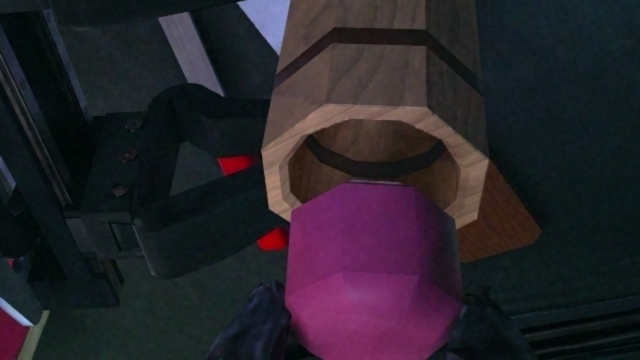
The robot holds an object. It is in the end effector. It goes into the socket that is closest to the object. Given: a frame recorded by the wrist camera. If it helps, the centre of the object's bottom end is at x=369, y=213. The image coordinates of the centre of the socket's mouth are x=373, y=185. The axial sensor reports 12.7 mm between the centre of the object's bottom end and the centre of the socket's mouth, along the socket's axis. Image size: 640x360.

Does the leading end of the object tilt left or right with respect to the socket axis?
left
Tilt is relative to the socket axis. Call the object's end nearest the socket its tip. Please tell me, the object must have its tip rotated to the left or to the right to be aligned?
To the right.
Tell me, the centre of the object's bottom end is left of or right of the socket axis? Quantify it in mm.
0 mm
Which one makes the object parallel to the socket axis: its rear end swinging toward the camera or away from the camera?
toward
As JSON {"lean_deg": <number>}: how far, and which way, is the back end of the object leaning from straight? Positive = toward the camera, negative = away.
{"lean_deg": -2}
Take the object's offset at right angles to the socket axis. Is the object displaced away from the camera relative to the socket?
No
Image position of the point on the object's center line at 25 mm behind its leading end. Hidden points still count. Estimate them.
x=371, y=345
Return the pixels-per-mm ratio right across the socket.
5.2
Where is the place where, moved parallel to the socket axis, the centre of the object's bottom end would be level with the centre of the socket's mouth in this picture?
x=372, y=159
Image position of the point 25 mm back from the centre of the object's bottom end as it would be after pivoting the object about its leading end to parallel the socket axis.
x=361, y=342
